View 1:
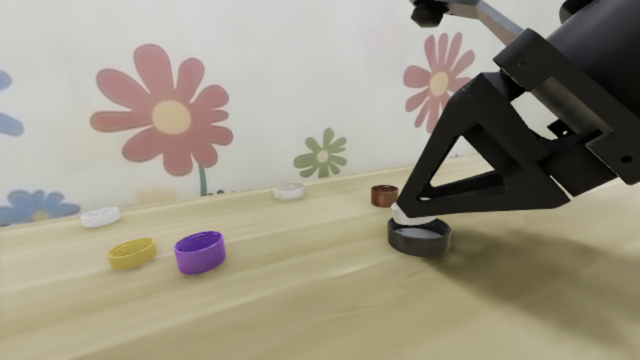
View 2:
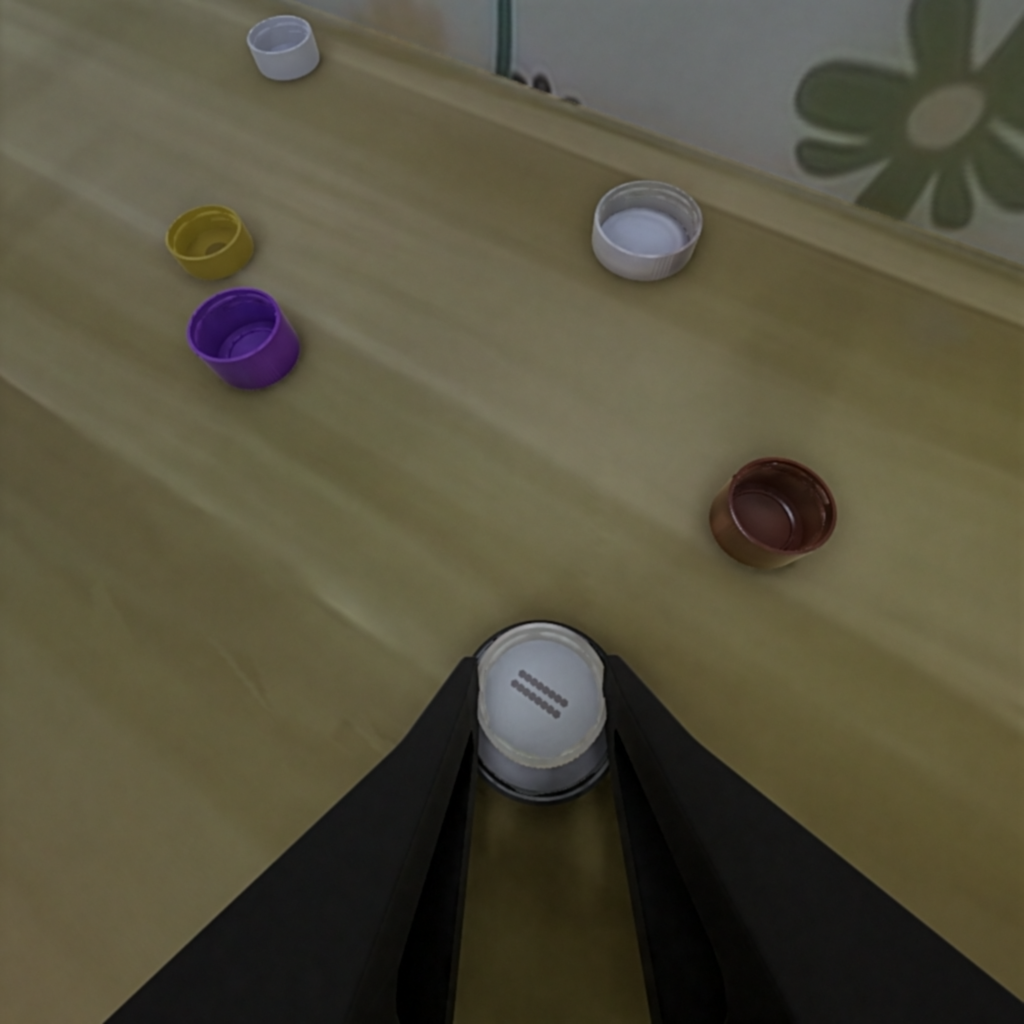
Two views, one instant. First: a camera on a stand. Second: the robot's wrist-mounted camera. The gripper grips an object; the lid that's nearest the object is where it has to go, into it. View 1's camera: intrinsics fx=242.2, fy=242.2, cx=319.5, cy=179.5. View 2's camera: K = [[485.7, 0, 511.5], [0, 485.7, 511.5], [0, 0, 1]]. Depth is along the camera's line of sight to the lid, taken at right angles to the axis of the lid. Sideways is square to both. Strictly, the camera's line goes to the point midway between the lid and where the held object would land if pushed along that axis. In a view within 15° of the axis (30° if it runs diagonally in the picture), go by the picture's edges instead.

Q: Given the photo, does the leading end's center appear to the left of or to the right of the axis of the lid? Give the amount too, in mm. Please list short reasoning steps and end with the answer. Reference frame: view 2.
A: Leading end at (540, 698), lid at (540, 707)
Gap along the axis ≈ 5.4 mm
Pushed straight in, it lands at (540, 698)
Its miss has a component of 0.4 px to the left
Scale that way ≈ 3.99 px/mm
Offset = 0.4 / 3.99 = 0.1 mm
Answer: 0.1 mm left
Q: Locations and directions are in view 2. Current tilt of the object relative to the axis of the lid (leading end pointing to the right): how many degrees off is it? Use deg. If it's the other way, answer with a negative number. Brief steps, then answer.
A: Leading end at (540, 698)
10 mm back along its center line: (540, 689)
If it were straight, that would be at (541, 698)
The difference has a component of 0.6 px to the left
At about 4.49 px/mm, that's 0.6 / 4.49 = 0.1 mm
Its back end leans asin(0.1 / 10) = 1° that way, so its leading end points to the right
Answer: 1
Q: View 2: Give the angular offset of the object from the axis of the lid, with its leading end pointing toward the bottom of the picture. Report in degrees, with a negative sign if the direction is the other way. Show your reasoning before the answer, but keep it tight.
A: Leading end at (540, 698)
10 mm back along its center line: (540, 689)
If it were straight, that would be at (541, 698)
The difference has a component of 9.3 px toward the top of the picture
At about 4.79 px/mm, that's 9.3 / 4.79 = 1.9 mm
Its back end leans asin(1.9 / 10) = 11° that way, so its leading end points toward the bottom of the picture
Answer: 11
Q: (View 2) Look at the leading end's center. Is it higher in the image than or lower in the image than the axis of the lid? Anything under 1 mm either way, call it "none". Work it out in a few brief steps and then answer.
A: Leading end at (540, 698), lid at (540, 707)
Gap along the axis ≈ 5.4 mm
Pushed straight in, it lands at (540, 698)
Its miss has a component of 9.0 px toward the top of the picture
Scale that way ≈ 4.28 px/mm
Offset = 9.0 / 4.28 = 2.1 mm
Answer: Higher
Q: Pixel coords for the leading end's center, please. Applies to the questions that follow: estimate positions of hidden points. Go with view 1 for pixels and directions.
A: (414, 217)
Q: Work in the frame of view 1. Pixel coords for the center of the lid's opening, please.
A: (417, 225)
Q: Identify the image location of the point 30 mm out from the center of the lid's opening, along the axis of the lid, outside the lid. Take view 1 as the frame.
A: (419, 186)
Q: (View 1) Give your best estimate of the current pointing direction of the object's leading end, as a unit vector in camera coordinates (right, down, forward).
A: [0.23, 0.96, 0.14]
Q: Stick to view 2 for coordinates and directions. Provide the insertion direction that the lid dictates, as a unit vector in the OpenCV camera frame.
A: [0.03, 0.35, 0.94]
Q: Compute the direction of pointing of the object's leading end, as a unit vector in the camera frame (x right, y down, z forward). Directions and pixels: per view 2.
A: [0.04, 0.53, 0.85]
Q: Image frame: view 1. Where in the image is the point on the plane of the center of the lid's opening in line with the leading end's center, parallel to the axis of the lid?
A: (414, 224)
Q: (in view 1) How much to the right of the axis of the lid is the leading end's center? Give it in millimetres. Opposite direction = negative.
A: -2.1
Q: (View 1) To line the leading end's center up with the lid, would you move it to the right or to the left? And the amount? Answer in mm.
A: 2.1 mm right
